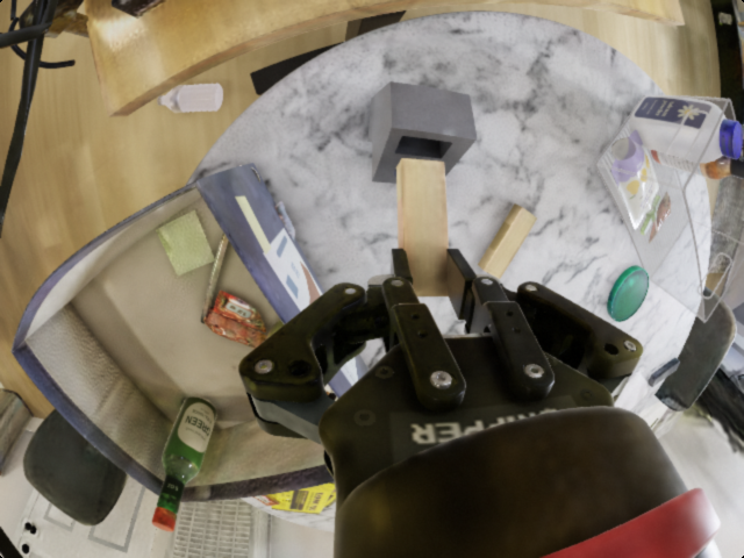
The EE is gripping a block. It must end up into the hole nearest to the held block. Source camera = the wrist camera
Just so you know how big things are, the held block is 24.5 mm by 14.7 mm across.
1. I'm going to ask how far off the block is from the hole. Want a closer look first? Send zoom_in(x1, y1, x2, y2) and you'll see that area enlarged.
zoom_in(260, 90, 520, 350)
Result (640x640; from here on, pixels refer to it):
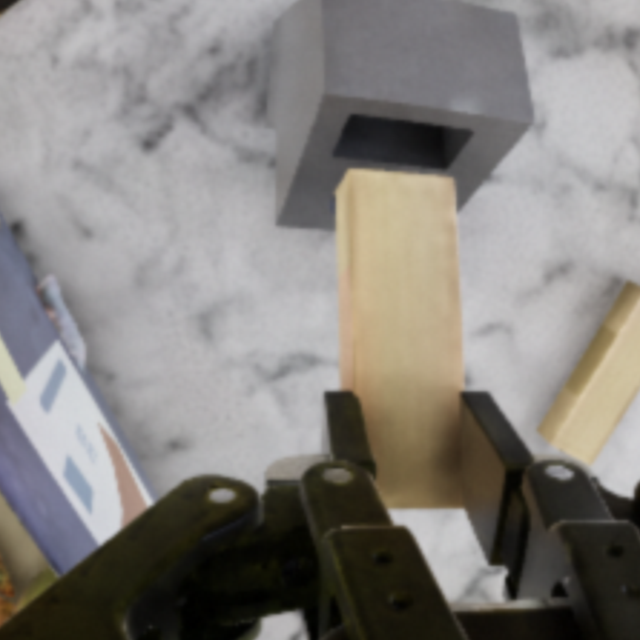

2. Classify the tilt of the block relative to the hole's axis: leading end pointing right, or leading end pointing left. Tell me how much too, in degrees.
0°

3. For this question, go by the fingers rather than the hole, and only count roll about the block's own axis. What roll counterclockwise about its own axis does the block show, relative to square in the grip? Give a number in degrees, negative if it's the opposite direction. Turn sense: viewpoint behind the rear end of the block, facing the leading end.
-7

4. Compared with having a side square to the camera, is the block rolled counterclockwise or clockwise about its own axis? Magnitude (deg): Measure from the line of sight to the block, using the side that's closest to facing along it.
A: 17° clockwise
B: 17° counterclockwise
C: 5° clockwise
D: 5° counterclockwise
A

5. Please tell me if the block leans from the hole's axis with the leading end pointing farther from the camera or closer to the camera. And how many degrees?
Closer, 7°

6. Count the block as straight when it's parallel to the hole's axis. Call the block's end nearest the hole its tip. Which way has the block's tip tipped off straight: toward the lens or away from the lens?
Toward the lens, by 7°.

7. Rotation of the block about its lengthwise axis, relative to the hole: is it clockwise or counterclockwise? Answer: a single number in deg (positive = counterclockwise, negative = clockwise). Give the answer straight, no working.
1
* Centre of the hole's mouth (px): (401,143)
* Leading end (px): (393,183)
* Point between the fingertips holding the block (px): (402,432)
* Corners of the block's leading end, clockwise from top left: (348,167), (454,176), (434,198), (334,191)
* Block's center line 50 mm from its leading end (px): (401,398)
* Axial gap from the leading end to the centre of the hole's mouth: 11.0 mm
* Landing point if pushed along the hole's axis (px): (391,143)
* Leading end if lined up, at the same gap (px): (404,183)
